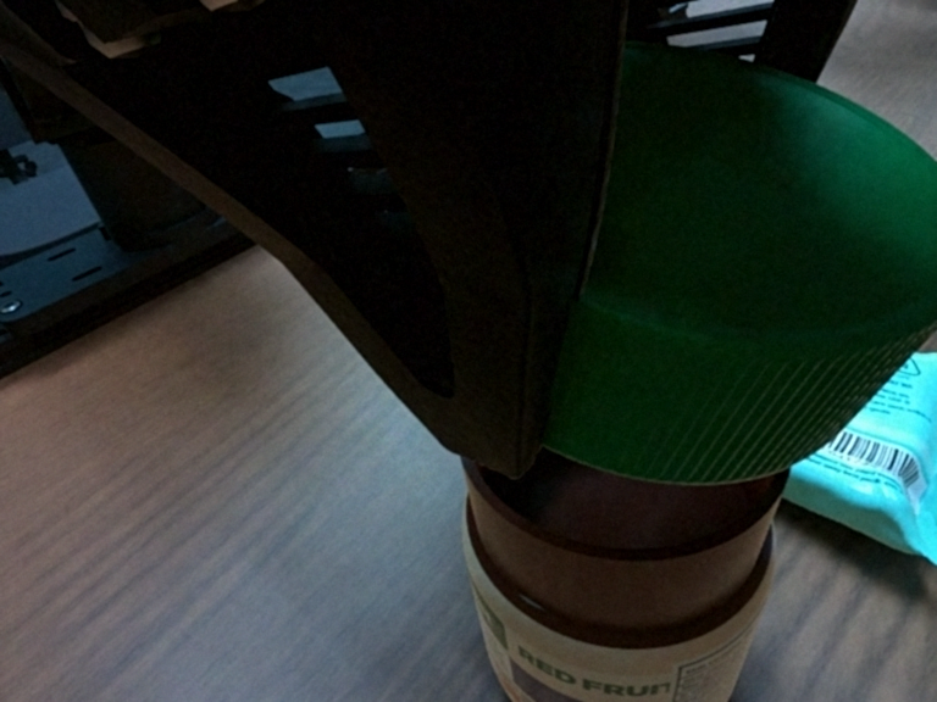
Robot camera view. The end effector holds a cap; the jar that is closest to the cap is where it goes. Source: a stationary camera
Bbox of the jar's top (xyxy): [457, 320, 792, 558]

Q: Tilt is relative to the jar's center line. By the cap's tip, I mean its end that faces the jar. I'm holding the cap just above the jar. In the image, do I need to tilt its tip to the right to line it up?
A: Yes
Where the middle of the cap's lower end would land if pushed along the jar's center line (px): (628,406)
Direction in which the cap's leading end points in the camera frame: [-0.06, 0.65, 0.76]
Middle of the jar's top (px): (613,415)
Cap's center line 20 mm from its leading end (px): (678,180)
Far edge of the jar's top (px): (620,319)

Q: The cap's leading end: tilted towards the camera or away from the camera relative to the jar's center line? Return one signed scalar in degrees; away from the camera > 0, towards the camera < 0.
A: 8

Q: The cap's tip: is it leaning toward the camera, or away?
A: away

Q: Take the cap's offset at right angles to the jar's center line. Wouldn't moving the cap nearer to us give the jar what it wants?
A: Yes

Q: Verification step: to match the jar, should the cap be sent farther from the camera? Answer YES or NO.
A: NO
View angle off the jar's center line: 44°
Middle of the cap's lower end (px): (635,290)
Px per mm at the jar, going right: 5.6
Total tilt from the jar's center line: 15°
